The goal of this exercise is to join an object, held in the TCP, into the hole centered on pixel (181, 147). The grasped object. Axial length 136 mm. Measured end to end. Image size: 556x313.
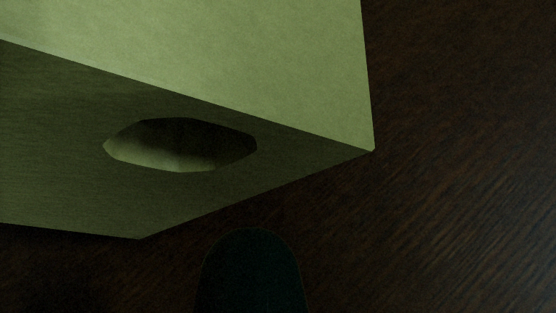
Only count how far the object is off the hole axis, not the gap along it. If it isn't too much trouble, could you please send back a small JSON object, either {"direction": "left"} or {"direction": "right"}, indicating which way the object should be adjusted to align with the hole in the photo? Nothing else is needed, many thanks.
{"direction": "left"}

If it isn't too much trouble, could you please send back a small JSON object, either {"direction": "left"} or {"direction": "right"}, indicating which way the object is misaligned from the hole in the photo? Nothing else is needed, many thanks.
{"direction": "right"}

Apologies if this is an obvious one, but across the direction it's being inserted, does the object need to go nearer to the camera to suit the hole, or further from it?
nearer
